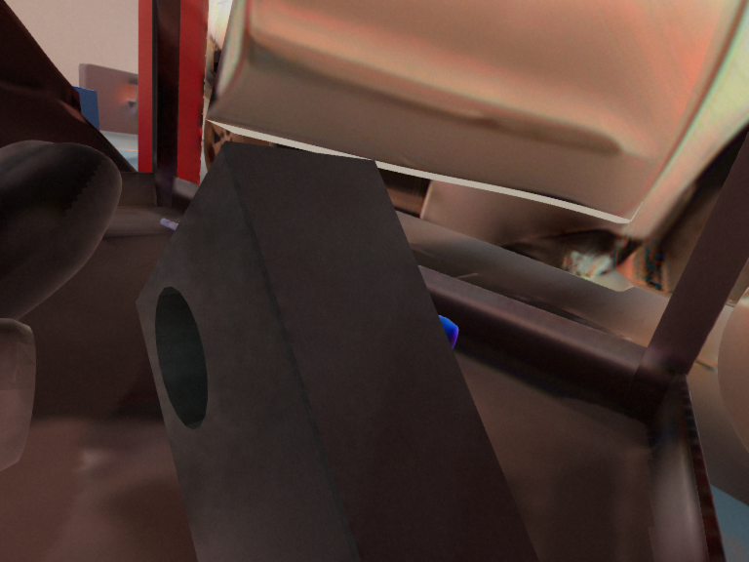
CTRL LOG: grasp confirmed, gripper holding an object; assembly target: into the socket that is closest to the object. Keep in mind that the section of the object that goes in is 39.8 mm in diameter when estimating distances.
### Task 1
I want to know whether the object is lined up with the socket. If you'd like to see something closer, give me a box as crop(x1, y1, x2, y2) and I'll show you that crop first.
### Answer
crop(0, 220, 280, 500)
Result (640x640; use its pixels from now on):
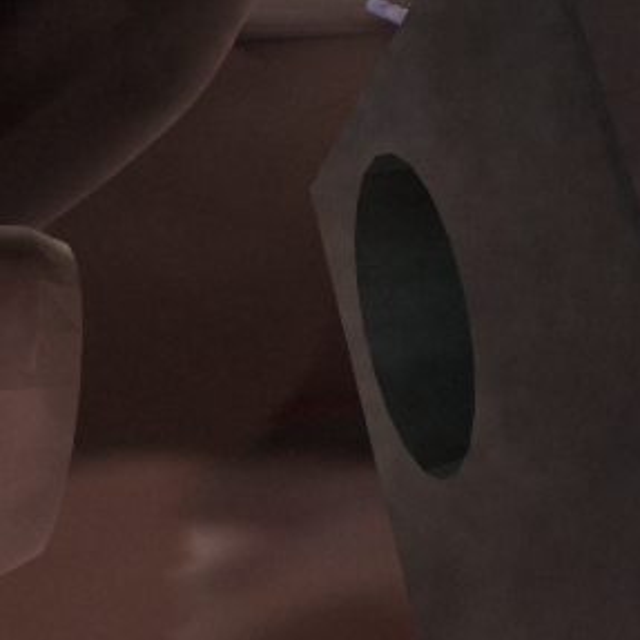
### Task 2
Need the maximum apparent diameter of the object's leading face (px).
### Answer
326
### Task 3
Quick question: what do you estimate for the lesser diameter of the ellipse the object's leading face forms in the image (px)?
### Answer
62
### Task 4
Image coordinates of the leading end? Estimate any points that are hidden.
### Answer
(46, 395)
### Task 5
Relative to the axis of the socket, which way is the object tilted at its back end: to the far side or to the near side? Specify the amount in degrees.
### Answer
7.4° to the near side
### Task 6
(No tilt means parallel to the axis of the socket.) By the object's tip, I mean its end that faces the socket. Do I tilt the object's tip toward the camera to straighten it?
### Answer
Yes.
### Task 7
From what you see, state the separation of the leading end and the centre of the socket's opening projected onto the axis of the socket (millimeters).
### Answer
33.6
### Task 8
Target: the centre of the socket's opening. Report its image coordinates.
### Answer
(408, 315)
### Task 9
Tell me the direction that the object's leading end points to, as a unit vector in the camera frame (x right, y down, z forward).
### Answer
[0.65, 0.10, 0.75]
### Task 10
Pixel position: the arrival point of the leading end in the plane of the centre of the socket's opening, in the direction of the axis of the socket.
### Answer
(355, 324)
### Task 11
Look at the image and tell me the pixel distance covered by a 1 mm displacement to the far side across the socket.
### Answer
2.6
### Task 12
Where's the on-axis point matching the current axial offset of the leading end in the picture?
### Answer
(54, 396)
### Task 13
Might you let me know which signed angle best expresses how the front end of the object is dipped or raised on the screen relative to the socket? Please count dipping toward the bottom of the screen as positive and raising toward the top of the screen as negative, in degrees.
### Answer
+11.1°
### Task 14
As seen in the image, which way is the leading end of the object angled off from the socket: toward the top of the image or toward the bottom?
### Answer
bottom
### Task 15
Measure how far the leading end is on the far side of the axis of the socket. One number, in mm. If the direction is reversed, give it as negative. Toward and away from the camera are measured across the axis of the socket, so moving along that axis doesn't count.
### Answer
23.6
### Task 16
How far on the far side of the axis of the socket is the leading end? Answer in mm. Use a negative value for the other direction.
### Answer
23.6
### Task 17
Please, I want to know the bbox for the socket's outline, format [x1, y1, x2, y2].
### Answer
[355, 153, 474, 479]
